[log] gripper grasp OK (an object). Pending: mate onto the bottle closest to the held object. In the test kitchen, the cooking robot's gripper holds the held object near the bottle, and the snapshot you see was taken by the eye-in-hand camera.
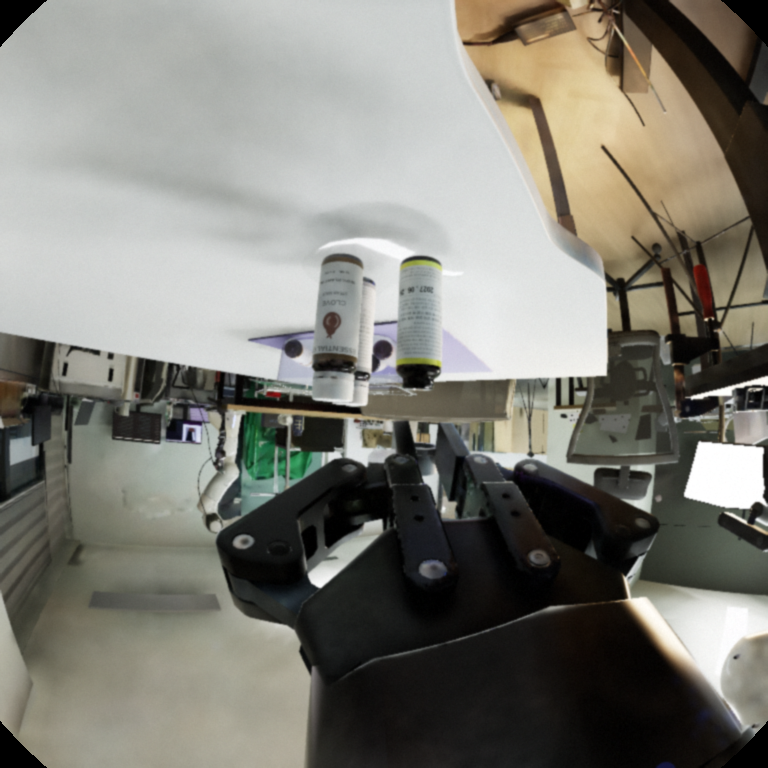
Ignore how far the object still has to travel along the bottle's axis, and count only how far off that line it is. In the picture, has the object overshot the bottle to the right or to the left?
It has overshot to the right.

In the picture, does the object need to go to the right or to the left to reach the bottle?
It needs to go to the left.

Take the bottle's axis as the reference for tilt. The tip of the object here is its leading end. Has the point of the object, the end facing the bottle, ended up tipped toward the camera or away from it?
Toward the camera

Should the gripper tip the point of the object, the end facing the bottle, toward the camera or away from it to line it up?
Away from it
